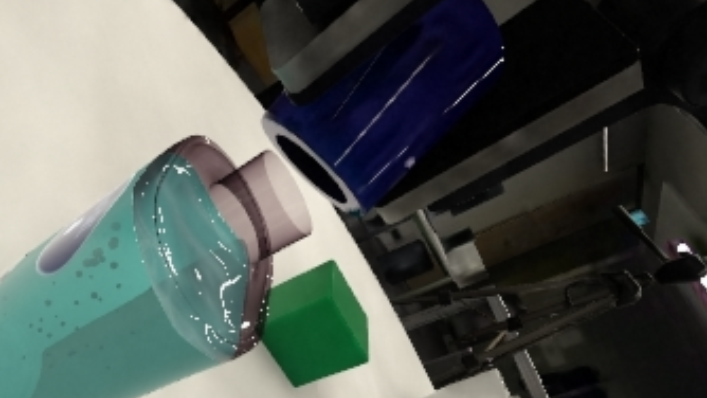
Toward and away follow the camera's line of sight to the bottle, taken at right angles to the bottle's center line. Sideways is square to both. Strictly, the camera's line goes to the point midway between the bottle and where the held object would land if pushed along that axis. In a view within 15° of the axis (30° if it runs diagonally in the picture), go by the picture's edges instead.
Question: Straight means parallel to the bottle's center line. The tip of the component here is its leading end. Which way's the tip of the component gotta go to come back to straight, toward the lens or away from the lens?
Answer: Away
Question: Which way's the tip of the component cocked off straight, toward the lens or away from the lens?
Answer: Toward
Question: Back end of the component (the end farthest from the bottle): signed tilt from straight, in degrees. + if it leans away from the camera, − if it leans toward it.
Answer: 21.6°
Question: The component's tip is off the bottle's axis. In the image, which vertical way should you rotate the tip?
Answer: Up
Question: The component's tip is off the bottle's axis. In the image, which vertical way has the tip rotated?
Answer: Down
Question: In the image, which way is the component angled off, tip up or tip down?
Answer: Tip down
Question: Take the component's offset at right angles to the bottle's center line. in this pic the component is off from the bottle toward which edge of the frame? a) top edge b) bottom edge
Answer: a
